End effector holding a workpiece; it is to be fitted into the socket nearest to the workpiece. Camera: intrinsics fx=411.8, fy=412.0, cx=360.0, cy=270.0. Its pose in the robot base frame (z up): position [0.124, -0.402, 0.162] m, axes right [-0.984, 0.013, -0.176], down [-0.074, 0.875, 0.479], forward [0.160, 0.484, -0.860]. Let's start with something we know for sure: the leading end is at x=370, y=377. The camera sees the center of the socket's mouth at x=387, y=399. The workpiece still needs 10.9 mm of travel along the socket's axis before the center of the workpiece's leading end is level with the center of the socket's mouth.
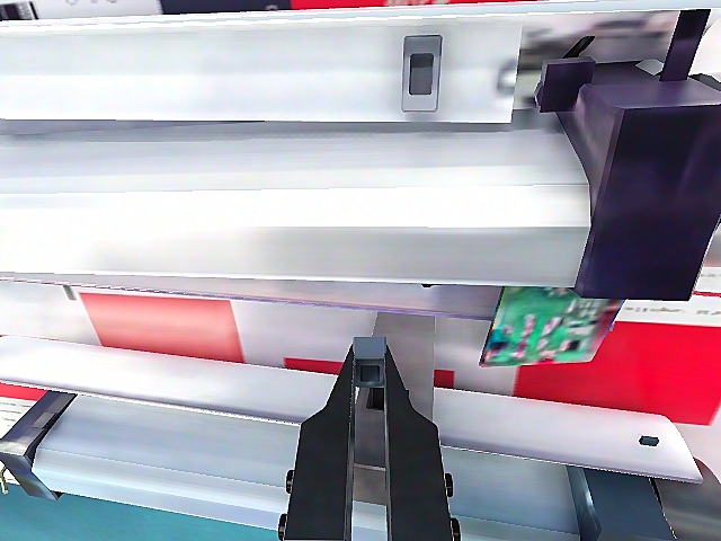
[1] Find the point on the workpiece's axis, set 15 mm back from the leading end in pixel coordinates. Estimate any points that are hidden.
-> x=369, y=354
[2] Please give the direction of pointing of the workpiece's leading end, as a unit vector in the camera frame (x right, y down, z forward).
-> [0.03, 0.68, 0.74]
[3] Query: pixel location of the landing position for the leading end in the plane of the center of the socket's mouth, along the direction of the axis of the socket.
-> x=370, y=400
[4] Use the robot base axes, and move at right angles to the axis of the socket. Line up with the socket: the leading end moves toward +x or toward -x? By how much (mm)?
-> -x, 6.1 mm
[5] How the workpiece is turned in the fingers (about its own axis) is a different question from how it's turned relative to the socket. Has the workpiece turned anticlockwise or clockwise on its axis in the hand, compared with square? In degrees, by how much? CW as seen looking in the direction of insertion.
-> 0°
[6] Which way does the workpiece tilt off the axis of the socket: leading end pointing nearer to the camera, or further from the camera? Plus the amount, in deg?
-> Further, 19°
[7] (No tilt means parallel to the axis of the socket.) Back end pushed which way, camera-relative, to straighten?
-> Away from the camera.
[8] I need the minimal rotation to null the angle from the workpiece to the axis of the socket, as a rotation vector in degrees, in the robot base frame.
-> [18, 0, 2]
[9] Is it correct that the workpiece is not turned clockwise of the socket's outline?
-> Yes
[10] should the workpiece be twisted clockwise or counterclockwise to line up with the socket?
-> clockwise
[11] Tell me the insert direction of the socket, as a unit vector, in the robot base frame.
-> [0.00, 1.00, 0.00]
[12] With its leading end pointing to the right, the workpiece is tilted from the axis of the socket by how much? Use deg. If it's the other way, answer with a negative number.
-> 0
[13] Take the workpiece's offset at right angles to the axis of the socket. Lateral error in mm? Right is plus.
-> -6.3 mm
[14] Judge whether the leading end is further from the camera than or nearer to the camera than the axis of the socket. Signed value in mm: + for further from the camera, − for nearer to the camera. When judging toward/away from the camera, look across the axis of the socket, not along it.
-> -1.0
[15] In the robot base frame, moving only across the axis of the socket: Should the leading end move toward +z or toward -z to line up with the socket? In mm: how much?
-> -z, 1.8 mm
